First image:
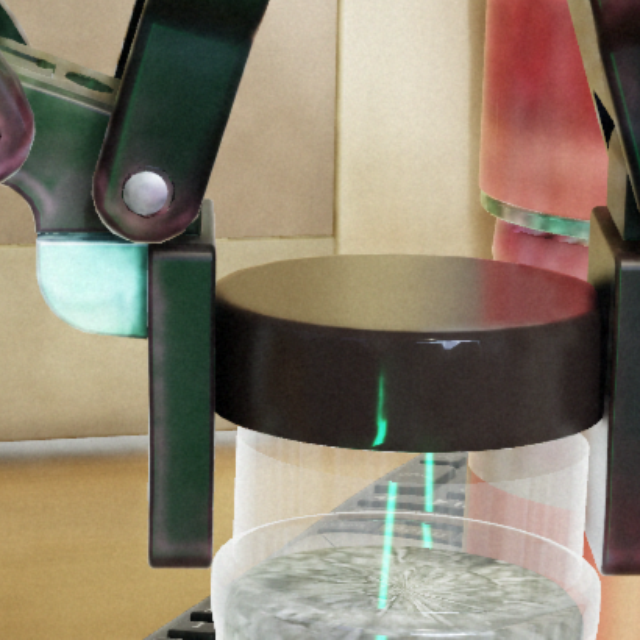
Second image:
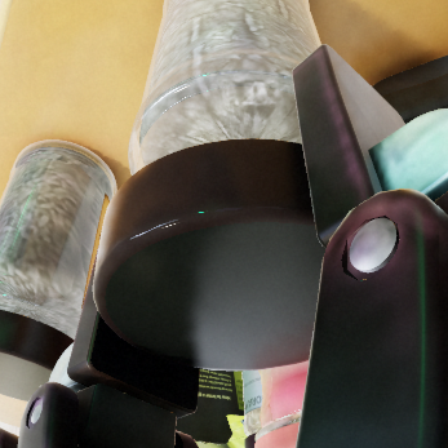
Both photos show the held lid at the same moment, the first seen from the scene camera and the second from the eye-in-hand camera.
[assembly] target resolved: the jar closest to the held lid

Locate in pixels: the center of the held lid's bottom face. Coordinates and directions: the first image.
[405, 402]

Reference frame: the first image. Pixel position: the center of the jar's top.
[406, 560]

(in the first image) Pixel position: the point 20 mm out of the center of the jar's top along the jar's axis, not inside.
[414, 389]

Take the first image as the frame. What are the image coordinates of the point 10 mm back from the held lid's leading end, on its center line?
[407, 315]

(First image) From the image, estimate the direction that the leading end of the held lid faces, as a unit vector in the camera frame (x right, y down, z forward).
[-0.01, 0.98, 0.21]

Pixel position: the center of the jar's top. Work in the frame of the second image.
[243, 171]

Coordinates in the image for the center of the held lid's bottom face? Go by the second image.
[245, 244]

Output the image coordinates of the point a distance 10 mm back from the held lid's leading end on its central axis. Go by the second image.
[249, 296]

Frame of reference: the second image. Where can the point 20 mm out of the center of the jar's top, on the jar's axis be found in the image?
[248, 256]

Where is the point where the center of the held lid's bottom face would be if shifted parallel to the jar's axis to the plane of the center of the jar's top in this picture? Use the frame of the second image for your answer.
[240, 163]

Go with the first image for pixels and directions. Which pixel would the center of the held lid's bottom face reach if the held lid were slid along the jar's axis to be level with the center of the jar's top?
[397, 564]

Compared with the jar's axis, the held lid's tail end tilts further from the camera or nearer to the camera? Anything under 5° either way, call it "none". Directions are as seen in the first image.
none

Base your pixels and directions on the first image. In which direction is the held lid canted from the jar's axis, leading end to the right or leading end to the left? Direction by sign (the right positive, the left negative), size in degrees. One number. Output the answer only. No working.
+1

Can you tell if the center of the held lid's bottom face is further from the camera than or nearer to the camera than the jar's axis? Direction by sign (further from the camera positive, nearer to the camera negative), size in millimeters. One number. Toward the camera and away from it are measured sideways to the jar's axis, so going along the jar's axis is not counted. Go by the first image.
-1.9

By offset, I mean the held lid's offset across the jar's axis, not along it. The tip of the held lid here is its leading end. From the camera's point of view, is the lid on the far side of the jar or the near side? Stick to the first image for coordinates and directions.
The near side

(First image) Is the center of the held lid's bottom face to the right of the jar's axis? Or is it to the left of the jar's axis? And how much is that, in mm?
left, 1.0 mm

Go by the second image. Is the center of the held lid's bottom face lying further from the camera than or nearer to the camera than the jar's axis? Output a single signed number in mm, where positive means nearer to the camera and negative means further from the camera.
+2.1

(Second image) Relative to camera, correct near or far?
Far
